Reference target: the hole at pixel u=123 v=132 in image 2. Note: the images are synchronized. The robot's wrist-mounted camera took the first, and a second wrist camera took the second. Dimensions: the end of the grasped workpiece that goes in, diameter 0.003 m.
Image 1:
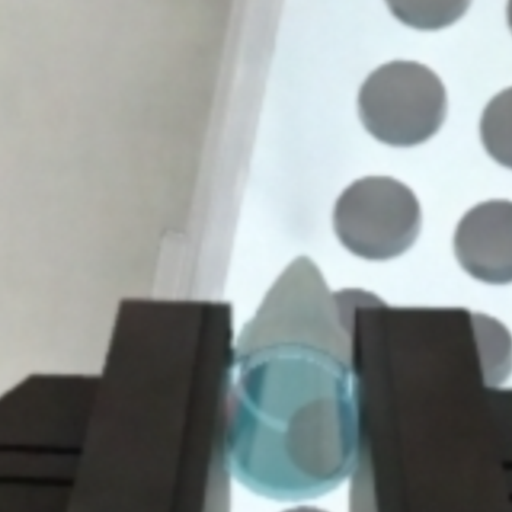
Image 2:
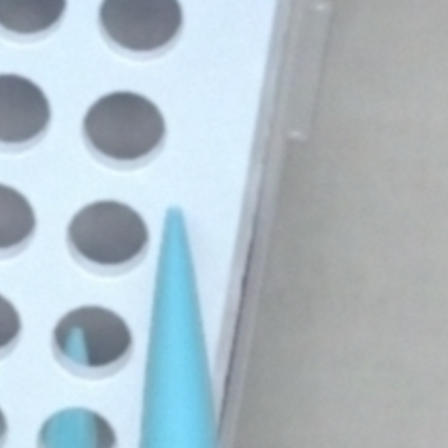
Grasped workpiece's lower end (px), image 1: (303, 263)
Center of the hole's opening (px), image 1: (352, 329)
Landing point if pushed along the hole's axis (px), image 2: (174, 203)
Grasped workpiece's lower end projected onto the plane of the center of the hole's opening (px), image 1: (303, 253)
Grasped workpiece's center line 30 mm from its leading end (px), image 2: (178, 406)
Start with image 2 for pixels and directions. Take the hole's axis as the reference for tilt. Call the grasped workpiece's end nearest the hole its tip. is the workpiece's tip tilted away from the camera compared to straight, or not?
no
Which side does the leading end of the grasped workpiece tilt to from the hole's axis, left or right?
Left
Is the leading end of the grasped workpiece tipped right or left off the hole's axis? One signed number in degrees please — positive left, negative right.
2
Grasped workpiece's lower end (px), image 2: (174, 212)
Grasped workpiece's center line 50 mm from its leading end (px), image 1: (295, 361)
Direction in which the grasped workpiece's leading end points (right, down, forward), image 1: [0.09, -0.01, 1.00]
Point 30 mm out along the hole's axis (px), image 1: (360, 477)
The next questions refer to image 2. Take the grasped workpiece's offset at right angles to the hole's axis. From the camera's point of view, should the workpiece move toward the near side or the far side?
Toward the near side.
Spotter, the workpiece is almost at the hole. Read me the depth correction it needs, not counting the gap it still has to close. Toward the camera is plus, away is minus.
+6.4 mm
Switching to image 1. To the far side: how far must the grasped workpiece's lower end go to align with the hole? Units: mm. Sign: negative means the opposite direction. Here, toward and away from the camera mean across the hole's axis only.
7.1
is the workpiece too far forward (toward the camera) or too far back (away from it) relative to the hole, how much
too far forward, 7.1 mm
